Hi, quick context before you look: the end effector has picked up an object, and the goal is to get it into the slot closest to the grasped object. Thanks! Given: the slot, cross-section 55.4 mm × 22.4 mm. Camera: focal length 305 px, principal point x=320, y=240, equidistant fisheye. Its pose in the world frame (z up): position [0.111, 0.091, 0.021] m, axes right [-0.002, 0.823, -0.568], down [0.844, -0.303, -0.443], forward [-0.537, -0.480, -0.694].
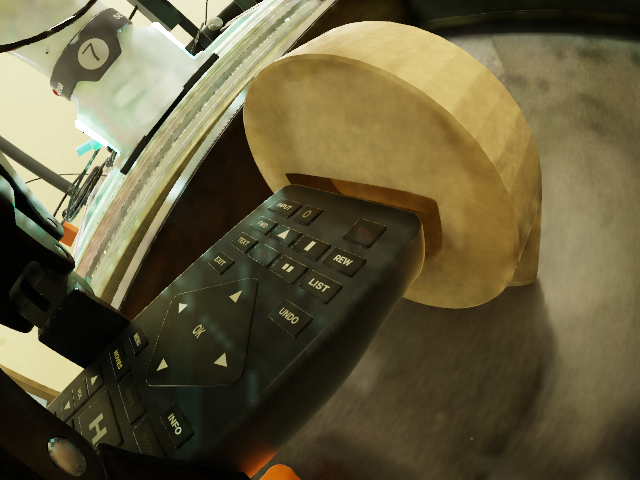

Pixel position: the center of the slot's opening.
x=356, y=209

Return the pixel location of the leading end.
x=355, y=217

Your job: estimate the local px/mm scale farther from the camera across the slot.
1.6

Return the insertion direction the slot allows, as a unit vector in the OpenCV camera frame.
[0.62, -0.71, 0.33]

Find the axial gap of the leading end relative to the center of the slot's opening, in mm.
1.2 mm

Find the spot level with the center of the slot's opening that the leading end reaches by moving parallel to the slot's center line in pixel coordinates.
x=357, y=215

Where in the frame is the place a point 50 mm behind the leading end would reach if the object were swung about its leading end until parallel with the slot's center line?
x=238, y=353

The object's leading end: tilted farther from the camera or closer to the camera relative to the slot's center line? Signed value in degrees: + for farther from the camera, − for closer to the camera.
+3

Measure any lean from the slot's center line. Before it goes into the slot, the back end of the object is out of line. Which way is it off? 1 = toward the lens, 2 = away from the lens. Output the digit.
1

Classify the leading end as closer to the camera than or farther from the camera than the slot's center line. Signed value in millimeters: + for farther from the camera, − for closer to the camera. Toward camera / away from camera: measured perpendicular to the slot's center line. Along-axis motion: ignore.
+2.3

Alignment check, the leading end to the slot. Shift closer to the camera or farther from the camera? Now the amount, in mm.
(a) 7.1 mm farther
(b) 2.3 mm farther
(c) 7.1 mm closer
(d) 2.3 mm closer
d

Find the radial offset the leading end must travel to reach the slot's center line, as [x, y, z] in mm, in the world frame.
[0.0, 1.1, 2.3]

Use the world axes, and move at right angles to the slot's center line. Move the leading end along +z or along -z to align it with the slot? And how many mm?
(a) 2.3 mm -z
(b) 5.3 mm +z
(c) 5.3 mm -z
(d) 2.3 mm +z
d

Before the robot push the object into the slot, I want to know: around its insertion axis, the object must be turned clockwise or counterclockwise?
Counterclockwise

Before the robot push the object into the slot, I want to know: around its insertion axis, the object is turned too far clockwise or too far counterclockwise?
Too far clockwise

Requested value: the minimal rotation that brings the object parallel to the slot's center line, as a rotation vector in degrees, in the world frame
[3, 4, 1]

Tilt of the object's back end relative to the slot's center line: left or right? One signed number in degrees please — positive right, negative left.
-4

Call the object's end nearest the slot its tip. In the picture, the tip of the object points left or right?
right

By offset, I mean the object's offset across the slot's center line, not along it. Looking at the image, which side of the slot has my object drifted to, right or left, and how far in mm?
Right, 1.1 mm

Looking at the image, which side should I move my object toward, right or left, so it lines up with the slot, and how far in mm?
Left, 1.1 mm

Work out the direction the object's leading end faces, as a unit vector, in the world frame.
[-0.75, 0.56, -0.36]
